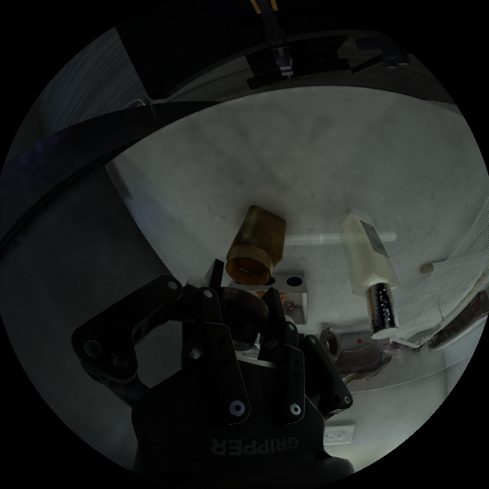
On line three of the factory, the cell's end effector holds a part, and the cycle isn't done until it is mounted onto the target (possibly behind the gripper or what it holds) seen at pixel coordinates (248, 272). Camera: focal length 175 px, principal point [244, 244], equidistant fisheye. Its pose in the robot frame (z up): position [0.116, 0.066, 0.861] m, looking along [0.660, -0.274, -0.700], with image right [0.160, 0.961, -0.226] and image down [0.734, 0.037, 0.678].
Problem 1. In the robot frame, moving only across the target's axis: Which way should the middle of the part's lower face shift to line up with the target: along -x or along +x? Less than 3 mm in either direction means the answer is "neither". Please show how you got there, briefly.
Move right ≈ 1.0 mm, along [0.31, 0.95, 0.00]
Move to the far side ≈ -0.2 mm, along [0.95, -0.31, 0.00]
x: 1.0 × 0.31 + -0.2 × 0.95 = 0.1 mm
Answer: neither
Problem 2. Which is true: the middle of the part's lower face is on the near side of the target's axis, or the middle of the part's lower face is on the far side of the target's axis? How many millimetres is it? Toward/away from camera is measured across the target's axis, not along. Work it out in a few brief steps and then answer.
Leading end at [237, 304], target at [248, 272]
Gap along the axis ≈ 29.5 mm
Pushed straight on, it lands at [246, 272]
Its miss has a component of 0.1 px to the far side
Scale that way ≈ 0.71 px/mm
Offset = 0.1 / 0.71 = 0.1 mm
Answer: 0.1 mm to the far side
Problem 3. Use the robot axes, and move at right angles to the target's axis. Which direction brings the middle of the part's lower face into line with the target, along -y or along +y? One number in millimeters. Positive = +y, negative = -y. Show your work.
Move right ≈ 1.0 mm, along [0.31, 0.95, 0.00]
Move to the far side ≈ -0.2 mm, along [0.95, -0.31, 0.00]
y: 1.0 × 0.95 + -0.2 × -0.31 = 1.0 mm
Answer: +1.0
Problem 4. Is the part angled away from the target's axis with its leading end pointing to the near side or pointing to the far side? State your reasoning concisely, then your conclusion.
If it were straight, the part would be seen about 65° from end-on
It's seen about 60° from end-on
Its tail end leans 65 - 60 = 5° to the near side, so its leading end points to the far side
Answer: Far side
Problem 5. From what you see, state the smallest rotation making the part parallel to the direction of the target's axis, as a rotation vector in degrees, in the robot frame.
[1, 5, 0]
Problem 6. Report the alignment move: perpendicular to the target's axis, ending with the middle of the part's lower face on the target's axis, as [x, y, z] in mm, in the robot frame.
[0.1, 1.0, 0.0]
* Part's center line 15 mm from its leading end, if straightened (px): [232, 322]
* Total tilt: 5 deg
